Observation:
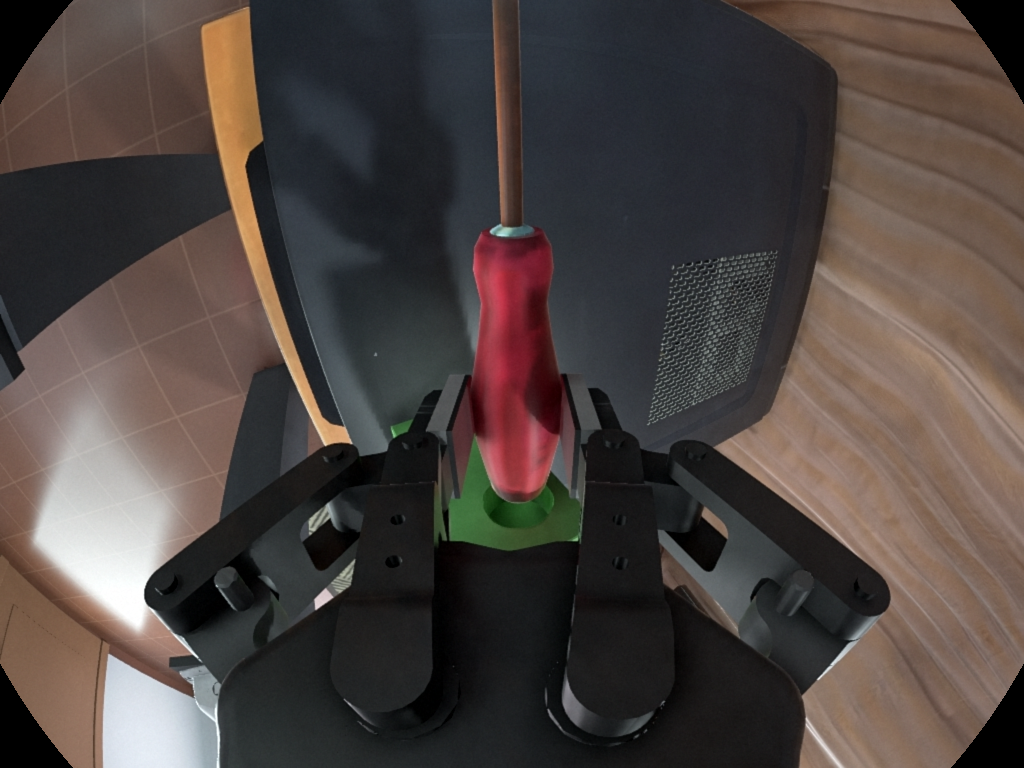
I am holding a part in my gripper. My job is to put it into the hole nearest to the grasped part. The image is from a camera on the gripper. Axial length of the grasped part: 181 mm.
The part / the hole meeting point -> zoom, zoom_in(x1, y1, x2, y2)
zoom_in(370, 330, 640, 600)
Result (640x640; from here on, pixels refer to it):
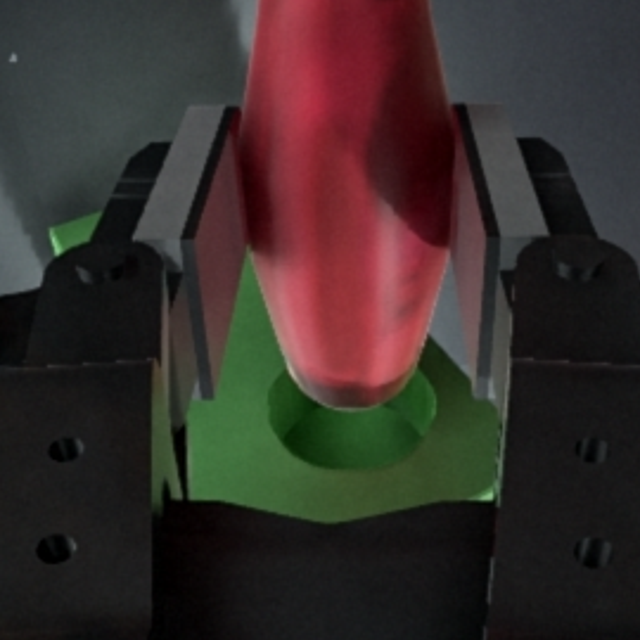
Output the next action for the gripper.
Move the part 3.3 mm toward the viewer. Then slide it straight in.
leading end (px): (352, 376)
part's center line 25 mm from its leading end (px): (350, 268)
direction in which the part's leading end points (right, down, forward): [0.03, 0.82, 0.57]
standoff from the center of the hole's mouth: 3.0 mm
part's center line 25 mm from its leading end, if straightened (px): (350, 266)
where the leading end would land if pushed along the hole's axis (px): (353, 388)
